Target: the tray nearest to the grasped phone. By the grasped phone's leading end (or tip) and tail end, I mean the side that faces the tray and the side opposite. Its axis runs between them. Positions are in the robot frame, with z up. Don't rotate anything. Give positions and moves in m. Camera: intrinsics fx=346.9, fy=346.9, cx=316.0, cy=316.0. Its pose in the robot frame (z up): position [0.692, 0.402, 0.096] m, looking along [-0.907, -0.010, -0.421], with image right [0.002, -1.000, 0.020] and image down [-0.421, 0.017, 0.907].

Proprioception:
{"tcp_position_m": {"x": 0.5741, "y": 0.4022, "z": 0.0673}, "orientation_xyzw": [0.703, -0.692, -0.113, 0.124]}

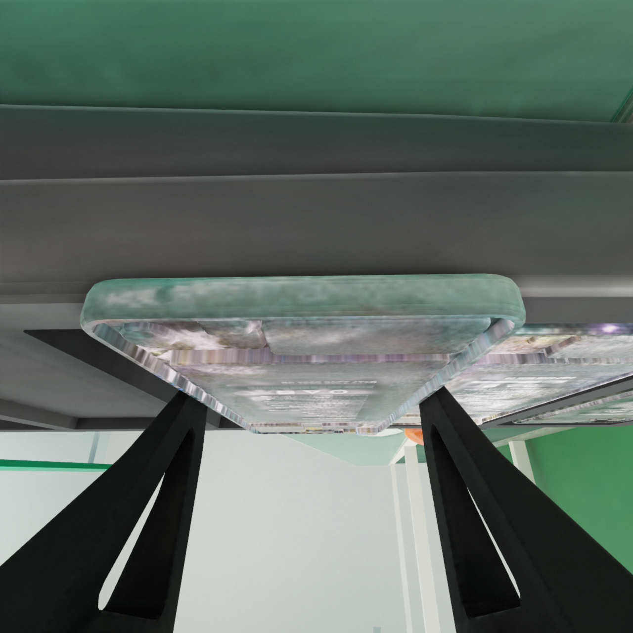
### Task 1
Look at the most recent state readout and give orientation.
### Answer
[0.703, -0.692, -0.113, 0.124]
